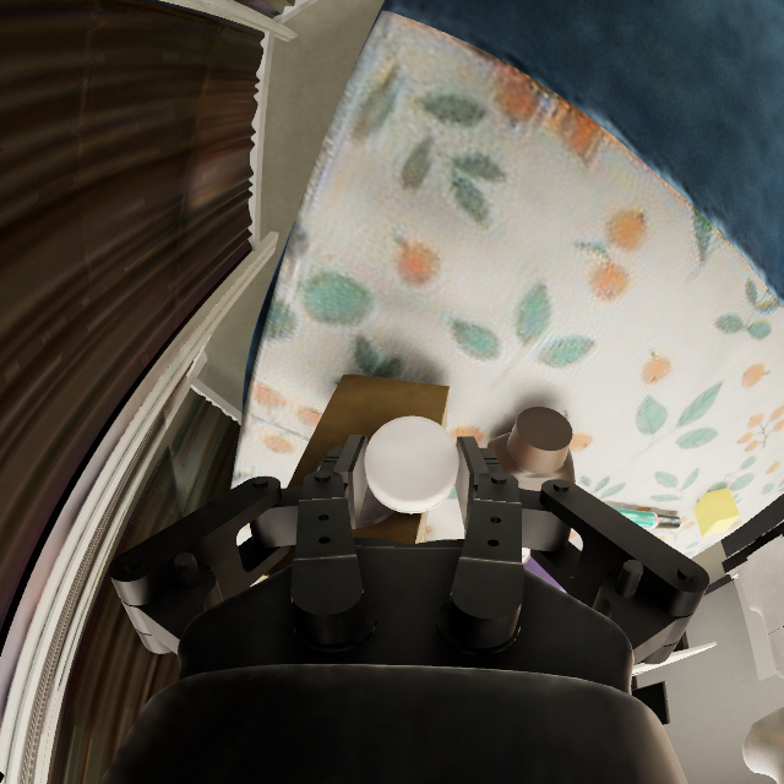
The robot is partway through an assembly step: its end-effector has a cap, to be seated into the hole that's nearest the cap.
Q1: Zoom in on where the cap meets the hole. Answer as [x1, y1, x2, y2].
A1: [230, 310, 580, 660]
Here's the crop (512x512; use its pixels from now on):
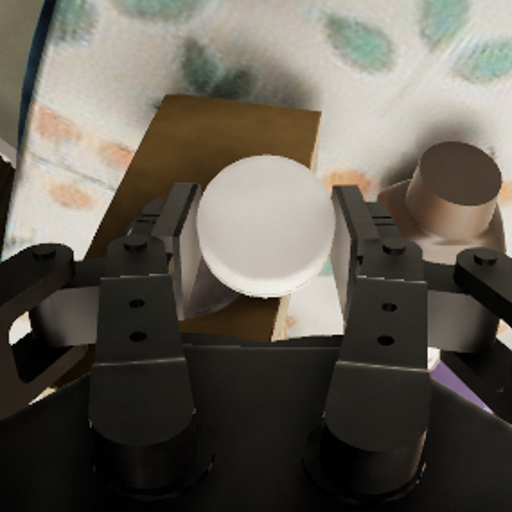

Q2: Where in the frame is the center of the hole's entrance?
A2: (184, 254)

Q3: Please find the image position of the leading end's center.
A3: (265, 232)

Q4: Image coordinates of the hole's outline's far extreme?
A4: (182, 203)

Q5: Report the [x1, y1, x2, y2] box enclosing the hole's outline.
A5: [118, 202, 252, 313]

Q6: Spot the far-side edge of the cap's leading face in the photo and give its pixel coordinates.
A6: (256, 171)

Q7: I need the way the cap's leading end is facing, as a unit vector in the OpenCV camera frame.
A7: [0.05, 0.45, 0.89]

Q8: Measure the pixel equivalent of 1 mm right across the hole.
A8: 3.4

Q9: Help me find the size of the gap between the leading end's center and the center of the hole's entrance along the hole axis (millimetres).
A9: 9.4 mm

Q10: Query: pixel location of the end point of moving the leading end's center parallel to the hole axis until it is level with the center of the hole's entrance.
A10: (266, 251)

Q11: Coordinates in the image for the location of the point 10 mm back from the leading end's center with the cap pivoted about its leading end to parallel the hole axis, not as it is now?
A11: (265, 210)

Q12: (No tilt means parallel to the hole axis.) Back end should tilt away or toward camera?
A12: away

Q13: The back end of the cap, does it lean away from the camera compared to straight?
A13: No

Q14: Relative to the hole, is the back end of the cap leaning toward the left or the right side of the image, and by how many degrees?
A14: Toward the left side, 2 degrees
